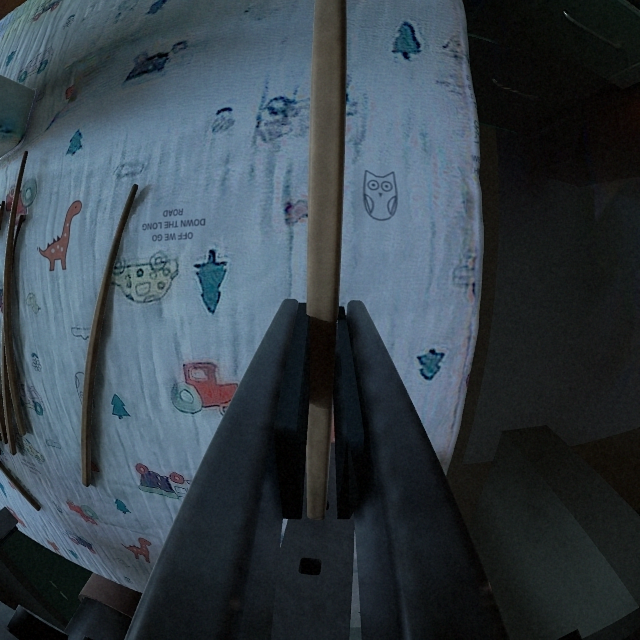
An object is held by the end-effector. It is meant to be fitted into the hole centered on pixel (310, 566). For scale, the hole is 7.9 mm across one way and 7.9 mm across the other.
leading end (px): (316, 514)
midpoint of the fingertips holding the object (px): (321, 342)
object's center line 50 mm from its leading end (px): (319, 428)
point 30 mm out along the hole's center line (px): (310, 516)
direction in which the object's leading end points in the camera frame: [-0.02, 0.90, 0.43]
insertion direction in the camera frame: [-0.02, 0.98, 0.21]
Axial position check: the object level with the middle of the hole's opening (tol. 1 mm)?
no
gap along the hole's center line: 9.7 mm
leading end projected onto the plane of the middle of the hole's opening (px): (316, 529)
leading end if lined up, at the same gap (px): (310, 552)
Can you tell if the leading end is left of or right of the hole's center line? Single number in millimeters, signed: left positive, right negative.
-2.0
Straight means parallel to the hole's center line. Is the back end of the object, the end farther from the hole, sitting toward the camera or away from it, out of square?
Toward the camera
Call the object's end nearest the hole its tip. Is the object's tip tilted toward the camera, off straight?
No.
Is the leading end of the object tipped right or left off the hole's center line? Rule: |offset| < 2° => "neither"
neither
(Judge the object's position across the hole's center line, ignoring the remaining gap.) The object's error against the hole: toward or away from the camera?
Away
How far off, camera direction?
19.1 mm too far from the camera.
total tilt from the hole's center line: 13°
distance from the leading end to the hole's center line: 19.2 mm
